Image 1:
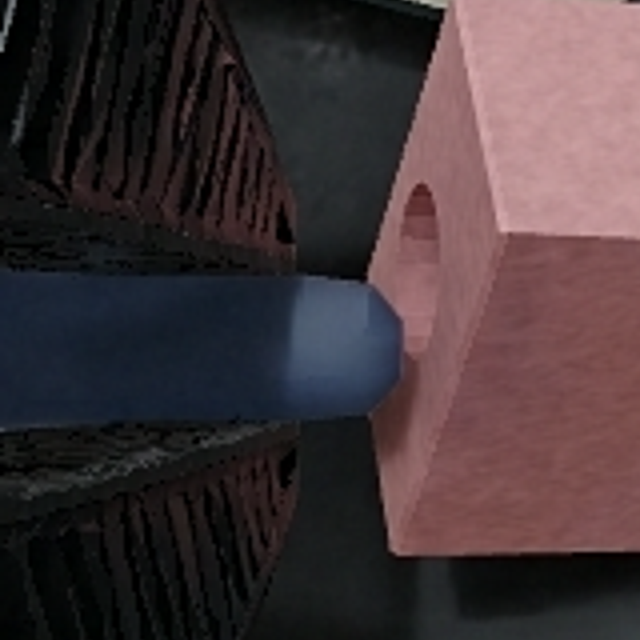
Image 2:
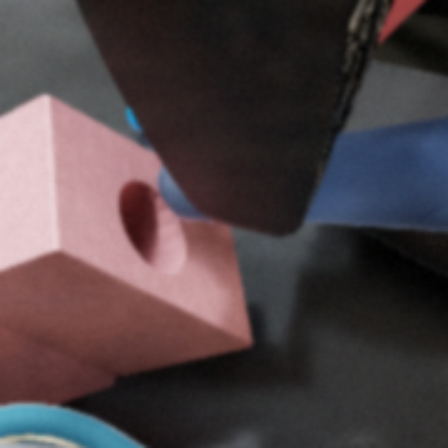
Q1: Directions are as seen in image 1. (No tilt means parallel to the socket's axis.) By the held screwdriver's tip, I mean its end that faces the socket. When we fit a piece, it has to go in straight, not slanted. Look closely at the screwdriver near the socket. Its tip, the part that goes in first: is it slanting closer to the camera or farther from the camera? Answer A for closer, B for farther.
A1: A
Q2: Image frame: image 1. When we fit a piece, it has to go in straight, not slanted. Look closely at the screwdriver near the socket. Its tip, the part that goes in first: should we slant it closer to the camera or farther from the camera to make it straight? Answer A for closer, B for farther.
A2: B
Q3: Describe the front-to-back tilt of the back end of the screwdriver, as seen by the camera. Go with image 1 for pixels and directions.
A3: Leaning away from the camera
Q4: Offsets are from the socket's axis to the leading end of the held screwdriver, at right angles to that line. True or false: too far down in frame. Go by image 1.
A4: True
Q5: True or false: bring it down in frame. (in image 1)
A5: False
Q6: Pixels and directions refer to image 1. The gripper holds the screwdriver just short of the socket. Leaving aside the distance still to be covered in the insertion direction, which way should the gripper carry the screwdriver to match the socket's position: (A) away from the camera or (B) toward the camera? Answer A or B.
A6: A
